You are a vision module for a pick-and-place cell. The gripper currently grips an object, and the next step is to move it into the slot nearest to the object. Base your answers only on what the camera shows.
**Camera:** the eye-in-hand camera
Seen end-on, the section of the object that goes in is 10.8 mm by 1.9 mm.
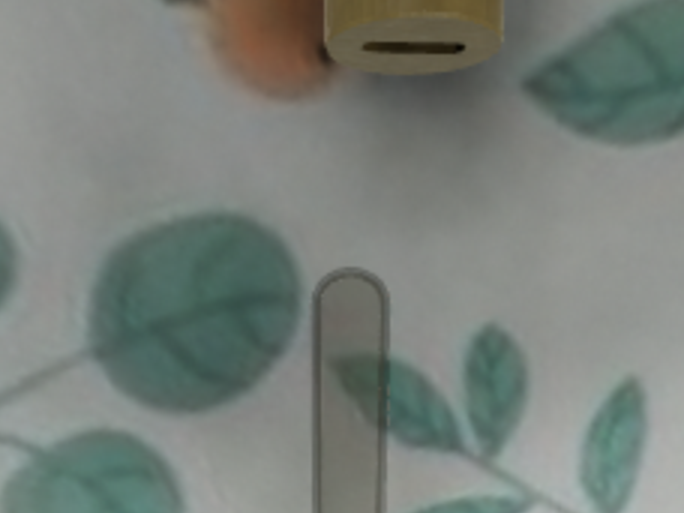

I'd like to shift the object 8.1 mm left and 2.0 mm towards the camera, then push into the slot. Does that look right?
No. That move goes the wrong way. Swing the object's rear end 5 degrees towards the camera, pivoting on its leading end. Turn it 12 degrees clockwise, as seen from its rear end. Shift the object 8.1 mm right and 2.0 mm towards the camera. Then slide it straight in.
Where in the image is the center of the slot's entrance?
(413, 48)
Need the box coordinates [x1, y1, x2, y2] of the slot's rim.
[361, 41, 466, 53]
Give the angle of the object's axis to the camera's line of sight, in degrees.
88 degrees
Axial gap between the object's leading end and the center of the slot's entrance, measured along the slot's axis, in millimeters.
26.5 mm
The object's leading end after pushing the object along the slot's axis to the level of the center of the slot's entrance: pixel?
(350, 54)
